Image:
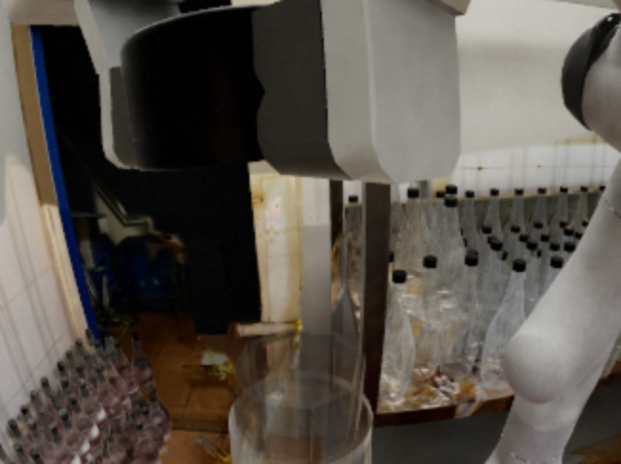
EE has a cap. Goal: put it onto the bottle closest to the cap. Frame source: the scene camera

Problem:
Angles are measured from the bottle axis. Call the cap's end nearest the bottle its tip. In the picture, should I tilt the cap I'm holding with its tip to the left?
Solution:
Yes
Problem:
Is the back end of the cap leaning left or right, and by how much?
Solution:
Left, 2.3°
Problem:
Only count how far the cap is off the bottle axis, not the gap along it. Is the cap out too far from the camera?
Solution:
No
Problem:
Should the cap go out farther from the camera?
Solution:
Yes
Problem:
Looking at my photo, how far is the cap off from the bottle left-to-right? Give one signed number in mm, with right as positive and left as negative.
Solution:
-6.7 mm
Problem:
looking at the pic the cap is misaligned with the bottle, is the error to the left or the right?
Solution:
to the left
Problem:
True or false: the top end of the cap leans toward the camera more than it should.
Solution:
False
